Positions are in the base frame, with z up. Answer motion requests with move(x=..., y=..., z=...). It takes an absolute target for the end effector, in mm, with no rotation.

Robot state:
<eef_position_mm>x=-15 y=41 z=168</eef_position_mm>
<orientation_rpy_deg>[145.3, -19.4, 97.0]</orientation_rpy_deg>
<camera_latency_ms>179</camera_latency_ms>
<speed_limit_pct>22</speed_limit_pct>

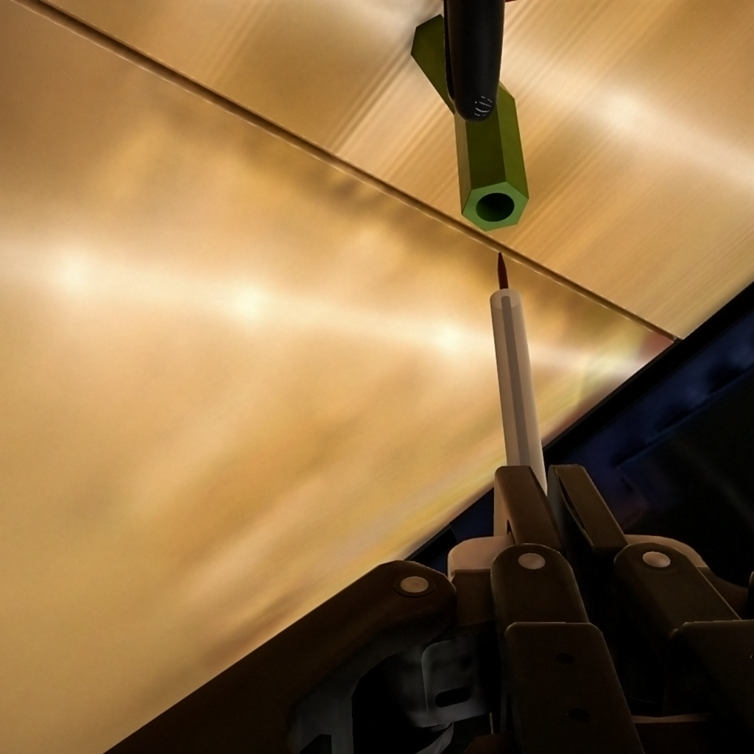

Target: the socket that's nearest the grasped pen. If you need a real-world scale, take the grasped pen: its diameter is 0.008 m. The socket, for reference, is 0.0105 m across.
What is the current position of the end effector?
x=-15 y=41 z=168

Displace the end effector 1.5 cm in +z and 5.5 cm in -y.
move(x=-15, y=-14, z=183)
